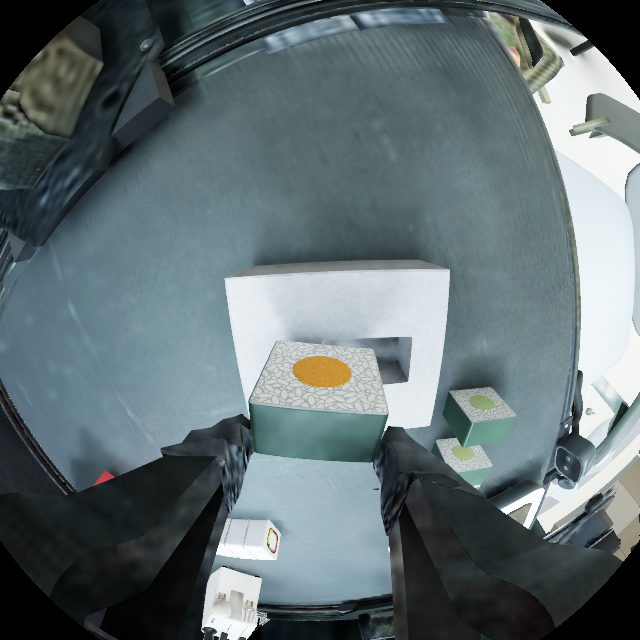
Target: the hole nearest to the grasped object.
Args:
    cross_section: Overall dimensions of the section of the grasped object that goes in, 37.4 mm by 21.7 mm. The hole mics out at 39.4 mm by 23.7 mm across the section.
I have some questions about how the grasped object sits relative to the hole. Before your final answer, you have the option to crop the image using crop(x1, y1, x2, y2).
crop(160, 220, 440, 500)
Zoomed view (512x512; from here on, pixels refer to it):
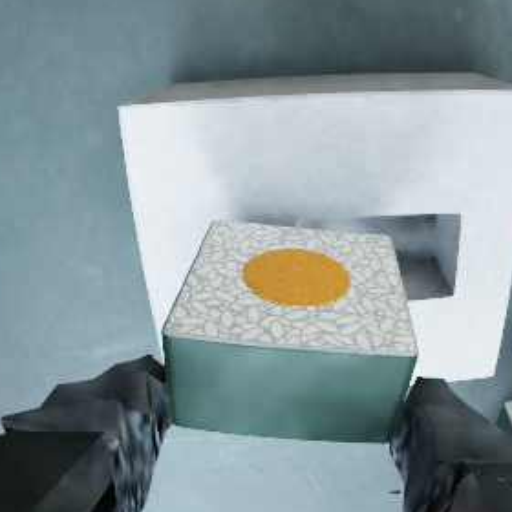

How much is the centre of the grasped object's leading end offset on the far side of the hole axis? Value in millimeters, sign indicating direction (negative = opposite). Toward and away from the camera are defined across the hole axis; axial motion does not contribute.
-6.8

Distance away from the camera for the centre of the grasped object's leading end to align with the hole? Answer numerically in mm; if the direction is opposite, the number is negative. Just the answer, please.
+6.8

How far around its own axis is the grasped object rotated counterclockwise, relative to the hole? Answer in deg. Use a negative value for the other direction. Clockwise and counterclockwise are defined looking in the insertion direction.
-7.4

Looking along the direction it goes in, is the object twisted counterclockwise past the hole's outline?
No.

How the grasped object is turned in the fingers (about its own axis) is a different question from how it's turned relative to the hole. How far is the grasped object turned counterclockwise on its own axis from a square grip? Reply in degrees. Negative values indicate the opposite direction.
+2.1

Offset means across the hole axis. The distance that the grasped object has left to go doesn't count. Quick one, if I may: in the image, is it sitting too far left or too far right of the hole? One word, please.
left

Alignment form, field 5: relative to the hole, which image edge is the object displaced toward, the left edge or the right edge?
Left edge

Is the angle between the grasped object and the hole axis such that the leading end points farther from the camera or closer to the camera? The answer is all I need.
closer

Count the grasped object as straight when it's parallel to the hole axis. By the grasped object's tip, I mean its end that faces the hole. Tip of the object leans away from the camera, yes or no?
No

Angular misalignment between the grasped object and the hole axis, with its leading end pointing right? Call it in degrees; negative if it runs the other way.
+1.9
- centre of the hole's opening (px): (379, 261)
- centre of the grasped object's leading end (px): (297, 269)
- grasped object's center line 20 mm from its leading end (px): (293, 327)
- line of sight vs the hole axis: 28.5°
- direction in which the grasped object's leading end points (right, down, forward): [0.05, -0.37, 0.93]
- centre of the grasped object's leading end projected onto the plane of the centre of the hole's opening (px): (298, 247)
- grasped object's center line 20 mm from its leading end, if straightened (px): (295, 321)
